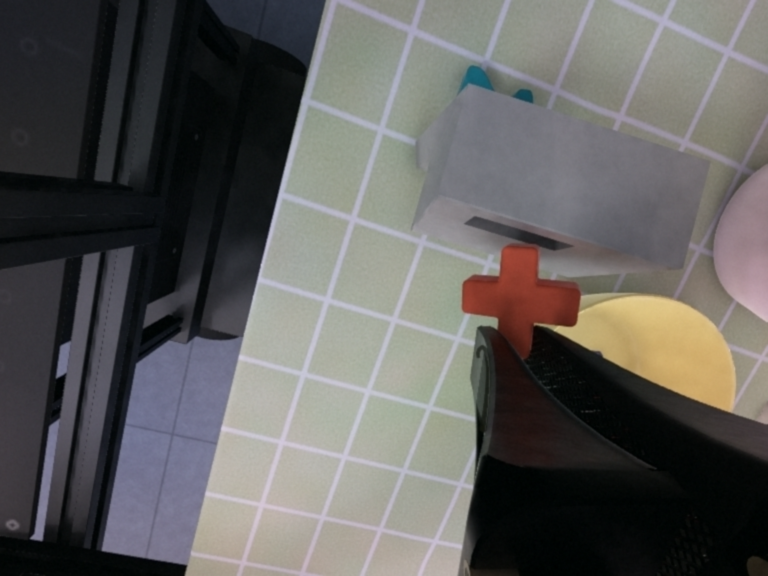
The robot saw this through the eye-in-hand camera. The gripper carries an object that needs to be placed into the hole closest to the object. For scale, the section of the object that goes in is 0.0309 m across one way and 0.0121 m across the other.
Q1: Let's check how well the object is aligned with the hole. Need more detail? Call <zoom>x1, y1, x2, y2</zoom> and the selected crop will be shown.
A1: <zoom>340, 100, 620, 380</zoom>
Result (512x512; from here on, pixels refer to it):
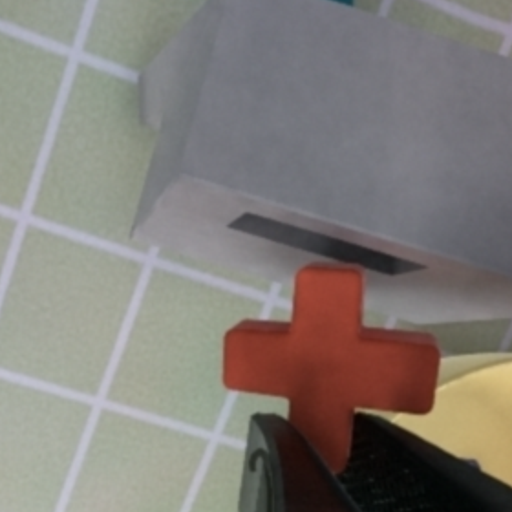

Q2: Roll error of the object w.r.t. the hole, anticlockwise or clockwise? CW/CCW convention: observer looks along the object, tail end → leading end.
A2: Anticlockwise

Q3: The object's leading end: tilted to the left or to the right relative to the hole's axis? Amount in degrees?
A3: 10.8 degrees left

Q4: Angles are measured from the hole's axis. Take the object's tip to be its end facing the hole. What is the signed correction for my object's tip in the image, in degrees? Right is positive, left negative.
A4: 10.8°

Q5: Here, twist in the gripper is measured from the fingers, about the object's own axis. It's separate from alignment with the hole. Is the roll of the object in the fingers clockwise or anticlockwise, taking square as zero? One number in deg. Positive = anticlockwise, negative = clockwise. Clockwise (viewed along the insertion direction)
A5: +27.0

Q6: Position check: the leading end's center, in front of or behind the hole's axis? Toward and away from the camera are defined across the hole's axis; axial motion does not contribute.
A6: In front

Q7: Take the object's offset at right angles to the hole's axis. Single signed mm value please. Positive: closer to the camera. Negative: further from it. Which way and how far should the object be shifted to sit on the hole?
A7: -4.6

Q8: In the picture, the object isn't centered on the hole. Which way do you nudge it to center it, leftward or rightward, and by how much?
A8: Leftward, 2.1 mm

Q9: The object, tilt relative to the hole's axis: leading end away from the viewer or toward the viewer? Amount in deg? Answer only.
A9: 18.1 degrees toward

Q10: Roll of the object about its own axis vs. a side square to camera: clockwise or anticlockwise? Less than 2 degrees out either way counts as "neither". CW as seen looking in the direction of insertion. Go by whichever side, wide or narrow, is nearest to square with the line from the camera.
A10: Anticlockwise
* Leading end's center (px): (332, 264)
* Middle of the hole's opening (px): (323, 245)
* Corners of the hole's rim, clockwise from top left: (224, 226), (247, 211), (432, 267), (390, 276)
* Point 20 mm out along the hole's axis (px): (292, 359)
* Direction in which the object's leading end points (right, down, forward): [-0.01, -0.98, -0.21]
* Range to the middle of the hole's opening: 11.9 cm
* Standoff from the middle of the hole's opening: 3.9 mm
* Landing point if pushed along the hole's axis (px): (338, 241)
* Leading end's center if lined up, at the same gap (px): (317, 268)
